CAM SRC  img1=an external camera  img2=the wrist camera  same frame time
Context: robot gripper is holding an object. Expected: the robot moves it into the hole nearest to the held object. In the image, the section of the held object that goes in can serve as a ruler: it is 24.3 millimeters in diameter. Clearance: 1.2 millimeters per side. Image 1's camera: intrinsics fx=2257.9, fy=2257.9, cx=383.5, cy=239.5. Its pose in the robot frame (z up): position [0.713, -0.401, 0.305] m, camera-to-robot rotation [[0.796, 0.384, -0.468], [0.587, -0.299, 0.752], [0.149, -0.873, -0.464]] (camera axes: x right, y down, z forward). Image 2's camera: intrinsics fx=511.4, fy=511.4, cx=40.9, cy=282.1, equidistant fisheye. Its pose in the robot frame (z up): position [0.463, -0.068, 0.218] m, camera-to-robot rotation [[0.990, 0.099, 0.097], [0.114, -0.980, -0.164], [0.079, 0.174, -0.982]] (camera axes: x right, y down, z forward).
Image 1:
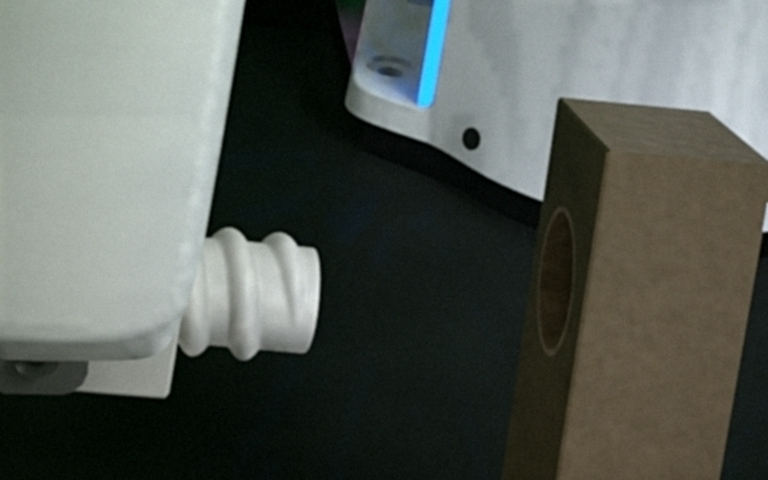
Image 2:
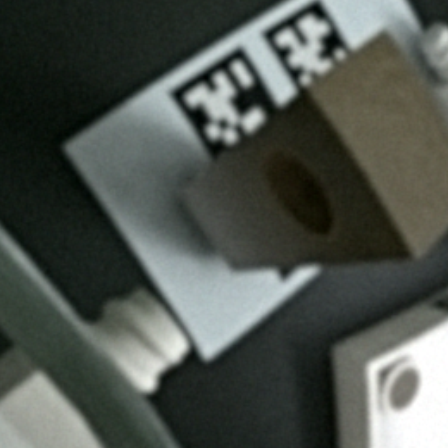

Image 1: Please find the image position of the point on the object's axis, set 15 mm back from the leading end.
(230, 293)
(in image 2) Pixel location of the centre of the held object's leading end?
(164, 318)
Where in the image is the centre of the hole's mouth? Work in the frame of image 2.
(298, 194)
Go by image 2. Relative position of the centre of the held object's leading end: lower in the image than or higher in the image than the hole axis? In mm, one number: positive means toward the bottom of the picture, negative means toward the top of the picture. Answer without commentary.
4.0
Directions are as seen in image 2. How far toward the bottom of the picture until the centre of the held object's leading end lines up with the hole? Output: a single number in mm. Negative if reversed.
-4.0
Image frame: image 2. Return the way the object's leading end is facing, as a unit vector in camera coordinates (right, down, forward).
[0.78, -0.62, -0.01]
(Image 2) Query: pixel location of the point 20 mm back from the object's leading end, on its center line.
(103, 367)
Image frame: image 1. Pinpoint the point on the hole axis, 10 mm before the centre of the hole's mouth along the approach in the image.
(504, 276)
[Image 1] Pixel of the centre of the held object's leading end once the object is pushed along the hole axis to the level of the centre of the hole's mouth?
(556, 320)
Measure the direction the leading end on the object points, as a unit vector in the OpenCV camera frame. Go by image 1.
[0.97, 0.09, 0.21]
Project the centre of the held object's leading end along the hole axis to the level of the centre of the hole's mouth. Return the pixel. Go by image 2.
(298, 213)
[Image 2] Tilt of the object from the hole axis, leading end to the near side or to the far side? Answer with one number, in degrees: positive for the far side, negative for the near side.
1
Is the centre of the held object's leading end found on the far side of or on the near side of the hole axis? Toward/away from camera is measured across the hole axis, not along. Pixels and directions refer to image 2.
Far side
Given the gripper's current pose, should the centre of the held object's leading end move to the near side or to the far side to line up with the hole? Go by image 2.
Near side
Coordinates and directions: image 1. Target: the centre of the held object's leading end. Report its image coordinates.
(309, 300)
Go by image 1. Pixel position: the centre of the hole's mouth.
(555, 280)
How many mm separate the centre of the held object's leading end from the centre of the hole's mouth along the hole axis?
47.7 mm
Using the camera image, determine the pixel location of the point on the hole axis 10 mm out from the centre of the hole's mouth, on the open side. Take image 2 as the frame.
(271, 215)
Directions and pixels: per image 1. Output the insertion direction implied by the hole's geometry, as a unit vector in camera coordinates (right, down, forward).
[0.98, 0.08, 0.16]
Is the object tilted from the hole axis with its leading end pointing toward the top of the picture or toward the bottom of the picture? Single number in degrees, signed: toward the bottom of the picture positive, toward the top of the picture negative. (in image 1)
1
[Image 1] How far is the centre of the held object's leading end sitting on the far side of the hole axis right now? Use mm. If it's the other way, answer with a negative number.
-3.0
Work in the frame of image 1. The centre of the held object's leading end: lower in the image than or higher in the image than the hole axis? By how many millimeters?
7.5 mm lower
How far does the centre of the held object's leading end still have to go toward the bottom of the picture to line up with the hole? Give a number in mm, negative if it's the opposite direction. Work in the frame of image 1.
-7.5
